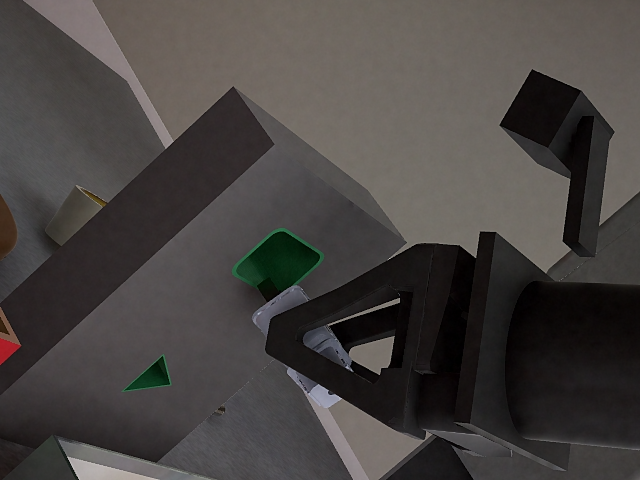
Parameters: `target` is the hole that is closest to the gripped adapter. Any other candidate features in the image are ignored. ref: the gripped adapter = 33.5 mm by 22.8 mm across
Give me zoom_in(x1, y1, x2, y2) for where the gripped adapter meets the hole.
zoom_in(170, 190, 350, 370)
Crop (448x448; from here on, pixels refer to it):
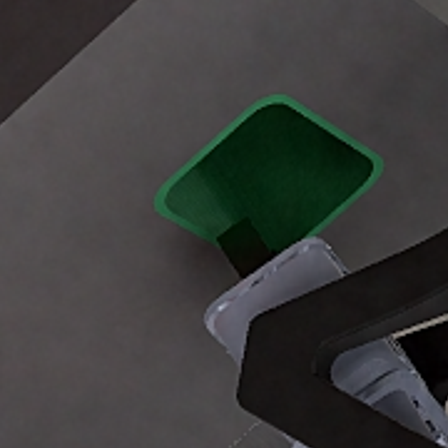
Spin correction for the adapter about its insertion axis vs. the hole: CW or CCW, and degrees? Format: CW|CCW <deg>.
CCW 11
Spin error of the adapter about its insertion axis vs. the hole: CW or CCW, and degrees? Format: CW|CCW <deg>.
CW 11
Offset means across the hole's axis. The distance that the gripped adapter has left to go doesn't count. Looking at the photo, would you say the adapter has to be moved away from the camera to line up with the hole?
No
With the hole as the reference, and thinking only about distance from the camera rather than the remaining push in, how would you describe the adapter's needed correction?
Closer to the camera
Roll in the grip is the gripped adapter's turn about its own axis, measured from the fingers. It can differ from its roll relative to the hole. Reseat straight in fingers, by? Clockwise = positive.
-12°
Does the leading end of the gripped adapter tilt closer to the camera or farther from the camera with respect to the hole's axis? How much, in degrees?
1° closer
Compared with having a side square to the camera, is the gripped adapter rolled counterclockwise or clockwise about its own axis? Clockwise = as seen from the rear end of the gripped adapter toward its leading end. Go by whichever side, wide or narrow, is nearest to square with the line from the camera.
Counterclockwise
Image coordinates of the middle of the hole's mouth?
(271, 184)
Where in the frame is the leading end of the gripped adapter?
(245, 244)
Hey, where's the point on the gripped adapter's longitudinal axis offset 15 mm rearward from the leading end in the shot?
(289, 310)
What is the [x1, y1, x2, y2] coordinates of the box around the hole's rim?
[153, 95, 383, 268]
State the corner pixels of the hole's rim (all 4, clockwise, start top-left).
(153, 201), (272, 95), (383, 167), (269, 268)
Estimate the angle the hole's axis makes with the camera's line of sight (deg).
56
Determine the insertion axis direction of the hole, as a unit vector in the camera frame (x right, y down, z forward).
[-0.48, -0.68, 0.55]
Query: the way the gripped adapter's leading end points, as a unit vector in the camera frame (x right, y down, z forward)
[-0.49, -0.69, 0.54]
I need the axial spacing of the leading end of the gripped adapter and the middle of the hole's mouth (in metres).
0.0042
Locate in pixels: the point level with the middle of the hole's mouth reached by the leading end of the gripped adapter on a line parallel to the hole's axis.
(233, 226)
